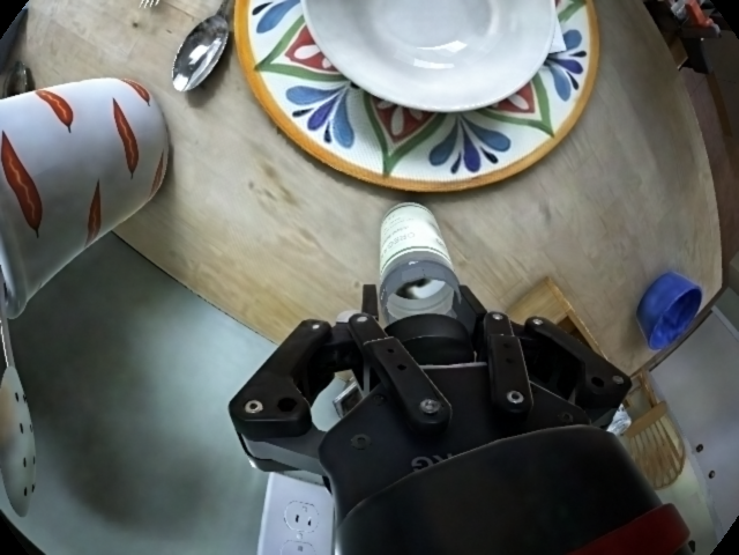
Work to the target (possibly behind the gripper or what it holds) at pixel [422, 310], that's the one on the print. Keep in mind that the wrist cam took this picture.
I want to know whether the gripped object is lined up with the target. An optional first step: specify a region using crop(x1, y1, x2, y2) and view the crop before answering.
crop(320, 270, 470, 420)
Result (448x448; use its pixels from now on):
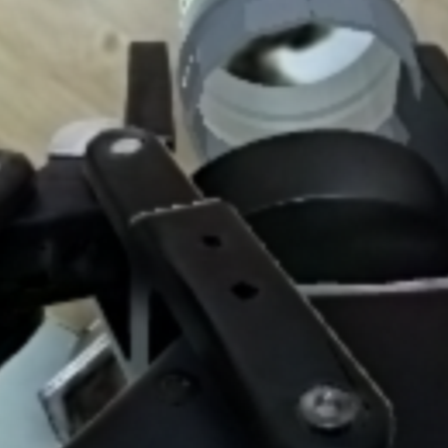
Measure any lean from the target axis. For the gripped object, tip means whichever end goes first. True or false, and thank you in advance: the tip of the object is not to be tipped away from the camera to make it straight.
False
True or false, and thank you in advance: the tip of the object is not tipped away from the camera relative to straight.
True
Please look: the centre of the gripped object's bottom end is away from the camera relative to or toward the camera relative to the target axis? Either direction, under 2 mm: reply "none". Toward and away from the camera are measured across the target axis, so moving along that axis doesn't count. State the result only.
away
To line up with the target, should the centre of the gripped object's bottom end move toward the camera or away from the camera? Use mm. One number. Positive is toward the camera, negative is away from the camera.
+9
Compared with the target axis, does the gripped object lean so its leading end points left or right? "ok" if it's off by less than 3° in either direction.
ok
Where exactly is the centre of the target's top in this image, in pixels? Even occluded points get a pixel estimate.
[307, 118]
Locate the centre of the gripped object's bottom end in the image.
[304, 231]
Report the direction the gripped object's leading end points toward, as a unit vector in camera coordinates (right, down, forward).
[-0.02, -0.62, 0.78]
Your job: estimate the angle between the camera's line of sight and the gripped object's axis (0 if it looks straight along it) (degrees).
52.7°
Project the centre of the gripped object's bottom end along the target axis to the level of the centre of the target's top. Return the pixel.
[293, 157]
